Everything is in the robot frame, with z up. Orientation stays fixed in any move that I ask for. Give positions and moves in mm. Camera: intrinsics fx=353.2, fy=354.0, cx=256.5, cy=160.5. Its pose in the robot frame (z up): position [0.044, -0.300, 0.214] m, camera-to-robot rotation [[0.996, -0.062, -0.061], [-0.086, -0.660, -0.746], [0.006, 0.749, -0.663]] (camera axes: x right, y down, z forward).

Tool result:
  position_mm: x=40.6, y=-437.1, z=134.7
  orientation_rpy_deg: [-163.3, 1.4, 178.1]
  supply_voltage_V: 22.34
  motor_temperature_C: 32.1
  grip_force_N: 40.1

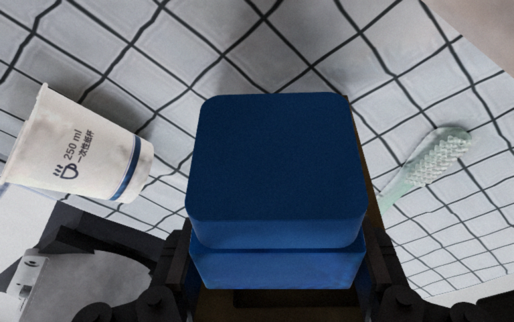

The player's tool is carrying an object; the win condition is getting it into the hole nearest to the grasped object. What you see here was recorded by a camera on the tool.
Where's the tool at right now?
x=40.6, y=-437.1, z=134.7

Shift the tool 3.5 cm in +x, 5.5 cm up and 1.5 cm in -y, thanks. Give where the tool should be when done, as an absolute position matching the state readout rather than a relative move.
x=75.6, y=-452.1, z=189.7
